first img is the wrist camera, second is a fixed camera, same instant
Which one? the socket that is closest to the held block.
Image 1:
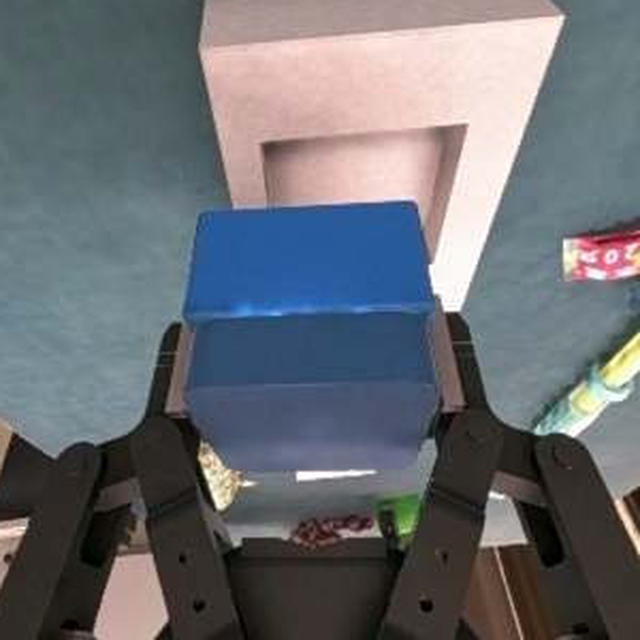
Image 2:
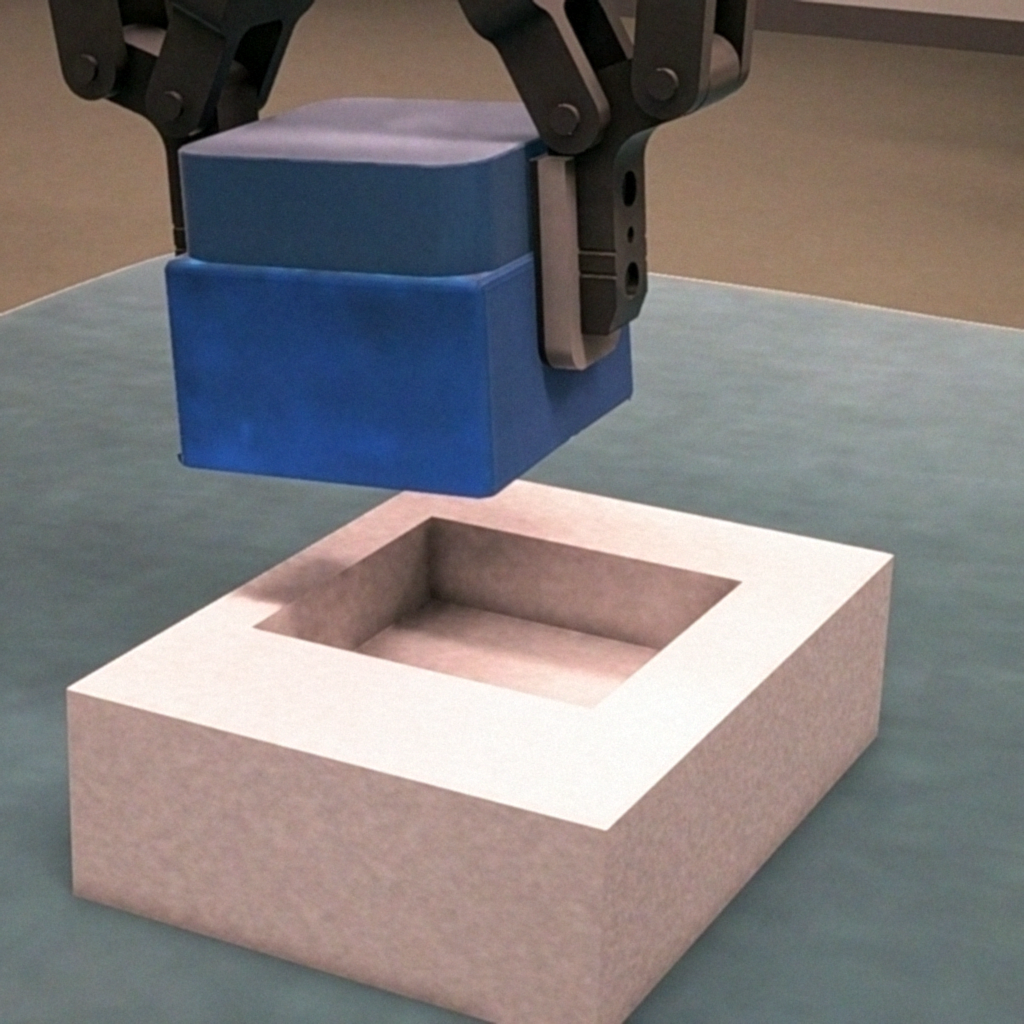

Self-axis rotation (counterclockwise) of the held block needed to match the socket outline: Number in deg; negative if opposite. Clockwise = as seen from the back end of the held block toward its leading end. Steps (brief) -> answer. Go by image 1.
Across its leading end, its midline runs from [221, 279] to [405, 271]
Matched to the socket, that would run from [221, 277] to [405, 272]
So it's rolled about 1° counterclockwise
So: -1

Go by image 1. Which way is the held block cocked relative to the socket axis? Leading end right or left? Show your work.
Leading end at [312, 275]
50 mm back along its center line: [313, 413]
If it were straight, that would be at [328, 411]
The difference has a component of 14.6 px left
At about 3.59 px/mm, that's 14.6 / 3.59 = 4.1 mm
Its back end leans asin(4.1 / 50) = 5° that way, so its leading end points right
So: Right

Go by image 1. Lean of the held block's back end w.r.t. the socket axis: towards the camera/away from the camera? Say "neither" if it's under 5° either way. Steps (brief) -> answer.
If it were straight, the held block would be seen about 49° from end-on
It's seen about 50° from end-on
Its back end leans 50 - 49 = 1° away from the camera, so its leading end points towards the camera
So: neither

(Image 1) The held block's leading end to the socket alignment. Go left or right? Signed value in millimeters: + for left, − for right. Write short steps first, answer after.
Leading end at [312, 275], socket at [359, 212]
Gap along the axis ≈ 29.8 mm
Pushed straight in, it lands at [305, 216]
Its miss has a component of 53.7 px left
Scale that way ≈ 2.64 px/mm
Offset = 53.7 / 2.64 = 20.3 mm
So: -20.3
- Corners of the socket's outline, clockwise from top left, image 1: [259, 142], [468, 123], [433, 264], [277, 278]
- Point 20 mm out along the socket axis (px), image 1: [367, 250]
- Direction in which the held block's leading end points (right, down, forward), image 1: [0.01, -0.80, 0.61]
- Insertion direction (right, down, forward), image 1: [-0.07, -0.78, 0.62]
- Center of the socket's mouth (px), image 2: [504, 603]
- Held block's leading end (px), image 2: [412, 432]
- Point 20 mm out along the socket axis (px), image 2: [508, 503]
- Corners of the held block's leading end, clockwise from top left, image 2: [177, 466], [347, 375], [634, 400], [490, 500]
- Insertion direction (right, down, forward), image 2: [-0.03, 0.94, 0.34]
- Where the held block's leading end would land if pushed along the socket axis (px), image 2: [409, 581]

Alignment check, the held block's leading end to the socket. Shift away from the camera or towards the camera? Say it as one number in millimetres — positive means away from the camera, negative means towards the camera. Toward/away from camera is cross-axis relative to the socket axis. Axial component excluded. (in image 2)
-10.0

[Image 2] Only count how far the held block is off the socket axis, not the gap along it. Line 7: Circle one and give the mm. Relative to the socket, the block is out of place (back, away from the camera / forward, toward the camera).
Back, away from the camera, 10.0 mm

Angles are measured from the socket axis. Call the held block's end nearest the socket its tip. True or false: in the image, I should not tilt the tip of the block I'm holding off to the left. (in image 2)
False

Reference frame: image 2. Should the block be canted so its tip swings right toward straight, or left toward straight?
Left
